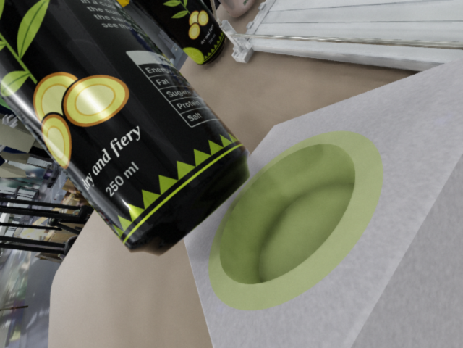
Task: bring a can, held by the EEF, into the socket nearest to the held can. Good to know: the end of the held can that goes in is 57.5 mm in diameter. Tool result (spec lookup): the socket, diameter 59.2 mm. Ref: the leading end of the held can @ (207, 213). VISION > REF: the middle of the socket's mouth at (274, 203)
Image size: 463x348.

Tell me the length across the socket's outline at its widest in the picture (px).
171 px
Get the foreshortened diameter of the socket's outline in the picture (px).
92 px
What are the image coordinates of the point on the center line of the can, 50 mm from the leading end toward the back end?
(128, 120)
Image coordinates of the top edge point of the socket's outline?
(321, 144)
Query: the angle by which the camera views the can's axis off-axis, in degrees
88°
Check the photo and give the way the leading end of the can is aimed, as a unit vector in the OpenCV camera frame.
[0.66, 0.75, -0.03]
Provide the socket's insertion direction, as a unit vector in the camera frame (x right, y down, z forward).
[0.72, 0.65, 0.26]
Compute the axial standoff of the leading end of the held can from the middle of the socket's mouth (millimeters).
13 mm
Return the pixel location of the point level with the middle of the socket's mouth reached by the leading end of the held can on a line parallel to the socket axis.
(231, 232)
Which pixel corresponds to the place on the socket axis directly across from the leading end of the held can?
(249, 180)
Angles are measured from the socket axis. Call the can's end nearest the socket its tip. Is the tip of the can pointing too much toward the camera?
Yes
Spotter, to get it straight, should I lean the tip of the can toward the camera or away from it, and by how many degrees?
Away from the camera, 16°
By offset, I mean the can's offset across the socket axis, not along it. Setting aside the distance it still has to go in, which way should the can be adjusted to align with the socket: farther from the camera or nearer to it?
Nearer
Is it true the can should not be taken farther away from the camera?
Yes
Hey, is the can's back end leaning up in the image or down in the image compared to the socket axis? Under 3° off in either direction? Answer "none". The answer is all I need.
up
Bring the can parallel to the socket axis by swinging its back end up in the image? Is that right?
no
